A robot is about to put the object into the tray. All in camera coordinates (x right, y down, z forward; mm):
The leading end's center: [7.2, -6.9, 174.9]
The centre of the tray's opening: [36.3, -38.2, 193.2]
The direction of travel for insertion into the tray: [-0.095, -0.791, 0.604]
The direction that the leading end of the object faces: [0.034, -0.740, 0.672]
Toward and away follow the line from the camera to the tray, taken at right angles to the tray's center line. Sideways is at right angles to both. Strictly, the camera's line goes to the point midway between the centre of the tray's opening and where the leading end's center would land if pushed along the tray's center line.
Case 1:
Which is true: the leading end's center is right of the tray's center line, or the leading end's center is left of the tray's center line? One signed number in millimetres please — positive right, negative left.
-32
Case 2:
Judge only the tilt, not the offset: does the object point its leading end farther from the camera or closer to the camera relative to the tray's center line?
farther
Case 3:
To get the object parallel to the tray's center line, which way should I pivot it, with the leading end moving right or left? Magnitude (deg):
6° left
